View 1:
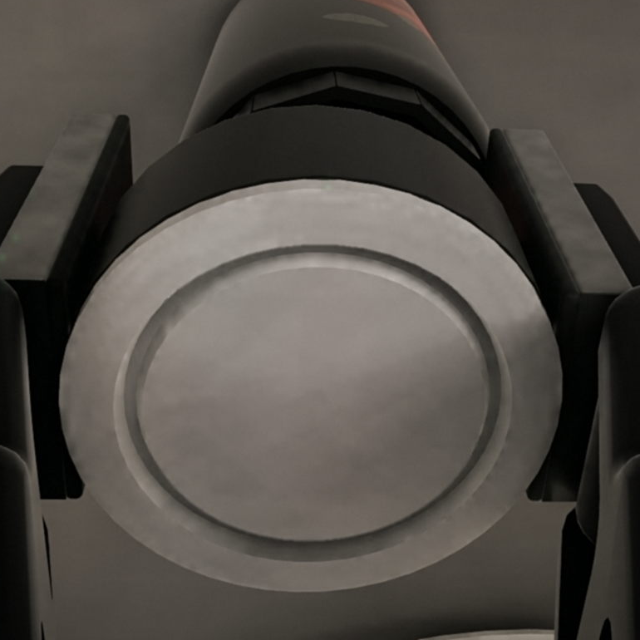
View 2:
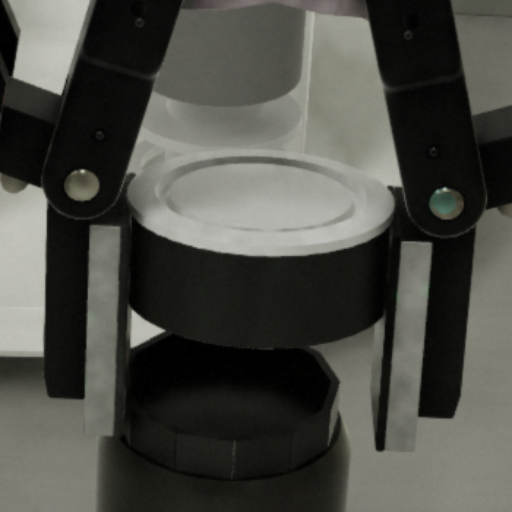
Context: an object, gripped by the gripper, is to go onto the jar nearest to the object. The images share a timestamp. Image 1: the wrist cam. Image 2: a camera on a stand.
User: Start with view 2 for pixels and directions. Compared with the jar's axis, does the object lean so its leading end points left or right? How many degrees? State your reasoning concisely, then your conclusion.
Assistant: Leading end at x=255, y=294
10 mm back along its center line: x=258, y=235
If it were straight, that would be at x=259, y=238
The difference has a component of 0.8 px left
At about 6.5 px/mm, that's 0.8 / 6.5 = 0.1 mm
Its back end leans asin(0.1 / 10) = 1° that way, so its leading end points right
=> 1° right

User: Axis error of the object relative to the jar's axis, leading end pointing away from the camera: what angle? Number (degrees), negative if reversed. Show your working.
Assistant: Leading end at x=255, y=294
10 mm back along its center line: x=258, y=235
If it were straight, that would be at x=259, y=238
The difference has a component of 3.4 px farther from the camera
At about 3.07 px/mm, that's 3.4 / 3.07 = 1.1 mm
Its back end leans asin(1.1 / 10) = 6° that way, so its leading end points closer to the camera
=> -6

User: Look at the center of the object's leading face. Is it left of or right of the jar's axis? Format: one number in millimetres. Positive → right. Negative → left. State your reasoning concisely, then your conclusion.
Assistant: Leading end at x=255, y=294, jar at x=227, y=380
Gap along the axis ≈ 15.9 mm
Pushed straight on, it lands at x=250, y=381
Its miss has a component of 22.4 px right
Scale that way ≈ 6.31 px/mm
Offset = 22.4 / 6.31 = 3.5 mm
=> 3.5
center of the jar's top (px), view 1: x=341, y=244
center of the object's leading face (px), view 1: x=311, y=306
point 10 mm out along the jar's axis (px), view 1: x=345, y=282
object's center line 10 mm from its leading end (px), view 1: x=313, y=367
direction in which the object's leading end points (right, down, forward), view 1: [-0.07, -0.48, 0.87]
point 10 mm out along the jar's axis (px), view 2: x=231, y=325
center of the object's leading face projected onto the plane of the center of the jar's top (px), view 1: x=309, y=243

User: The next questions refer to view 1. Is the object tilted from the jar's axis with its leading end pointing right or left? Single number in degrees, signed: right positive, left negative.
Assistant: 0
